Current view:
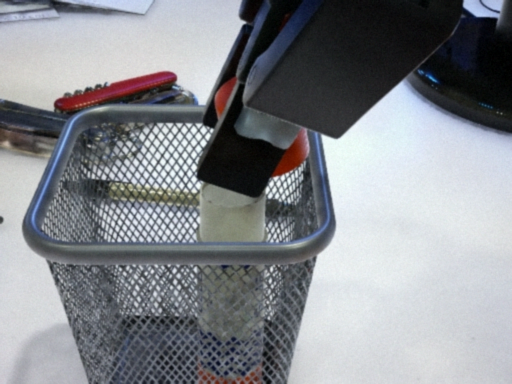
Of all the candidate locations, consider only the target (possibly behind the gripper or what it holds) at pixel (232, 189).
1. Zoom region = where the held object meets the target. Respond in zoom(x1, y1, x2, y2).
zoom(150, 70, 400, 320)
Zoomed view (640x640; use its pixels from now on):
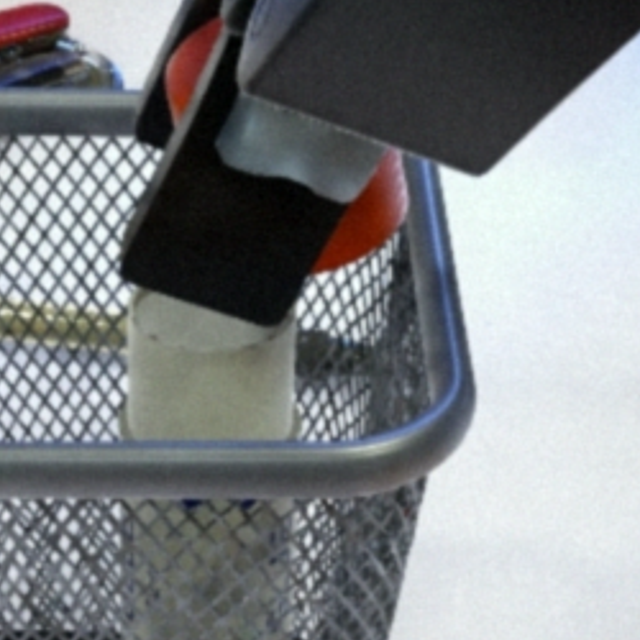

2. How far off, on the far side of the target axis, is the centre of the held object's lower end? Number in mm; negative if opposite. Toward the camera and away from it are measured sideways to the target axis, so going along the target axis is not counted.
-10.6

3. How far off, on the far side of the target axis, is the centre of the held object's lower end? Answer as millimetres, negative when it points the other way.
-10.6

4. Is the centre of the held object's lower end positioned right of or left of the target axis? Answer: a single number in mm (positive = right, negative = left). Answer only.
11.9

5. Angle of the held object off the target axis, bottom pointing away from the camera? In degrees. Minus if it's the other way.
5.8

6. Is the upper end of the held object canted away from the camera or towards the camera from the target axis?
Towards

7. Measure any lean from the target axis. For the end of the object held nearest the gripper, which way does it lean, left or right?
left

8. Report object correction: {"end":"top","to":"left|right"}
{"end":"top","to":"right"}
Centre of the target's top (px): [212, 305]
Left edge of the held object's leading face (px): [200, 228]
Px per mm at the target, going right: 7.2
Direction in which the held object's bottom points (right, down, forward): [0.17, 0.77, 0.61]

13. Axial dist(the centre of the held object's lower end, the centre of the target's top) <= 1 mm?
No
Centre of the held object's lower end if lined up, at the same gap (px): [213, 172]
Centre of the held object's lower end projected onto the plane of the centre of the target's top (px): [298, 349]
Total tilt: 12.8°
